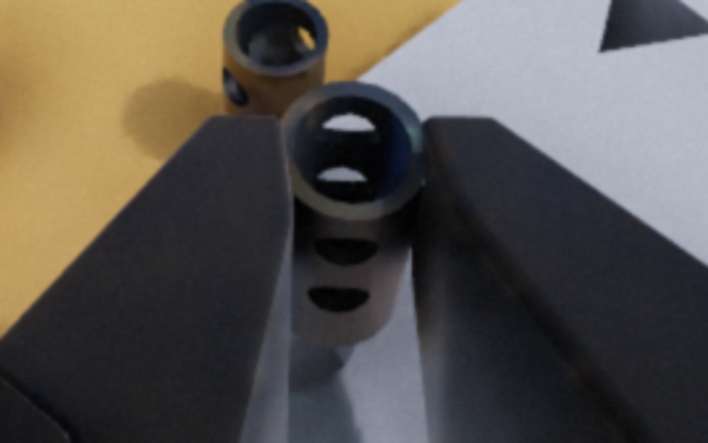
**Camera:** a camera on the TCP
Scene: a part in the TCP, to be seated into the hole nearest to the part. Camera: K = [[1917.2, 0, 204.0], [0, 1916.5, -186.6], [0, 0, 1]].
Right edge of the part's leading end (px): [400, 291]
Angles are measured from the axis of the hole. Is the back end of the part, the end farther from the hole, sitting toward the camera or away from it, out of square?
Toward the camera
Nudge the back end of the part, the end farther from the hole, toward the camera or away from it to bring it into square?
Away from it
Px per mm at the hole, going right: 15.3
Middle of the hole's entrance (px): [276, 313]
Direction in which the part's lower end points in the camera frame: [-0.01, 0.61, 0.80]
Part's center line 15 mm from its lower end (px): [348, 173]
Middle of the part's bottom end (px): [331, 284]
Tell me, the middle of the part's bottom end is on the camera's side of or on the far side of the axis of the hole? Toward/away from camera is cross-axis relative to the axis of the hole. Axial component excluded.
Camera's side
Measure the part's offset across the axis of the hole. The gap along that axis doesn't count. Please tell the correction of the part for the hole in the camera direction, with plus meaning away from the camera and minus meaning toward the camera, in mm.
+2 mm
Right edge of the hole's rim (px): [363, 321]
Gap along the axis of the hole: 7 mm
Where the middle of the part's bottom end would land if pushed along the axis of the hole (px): [326, 345]
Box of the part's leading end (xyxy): [264, 222, 399, 349]
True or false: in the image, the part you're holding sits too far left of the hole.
False
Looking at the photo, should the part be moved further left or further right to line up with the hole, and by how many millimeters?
Further left, 3 mm
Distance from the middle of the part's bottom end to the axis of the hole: 4 mm
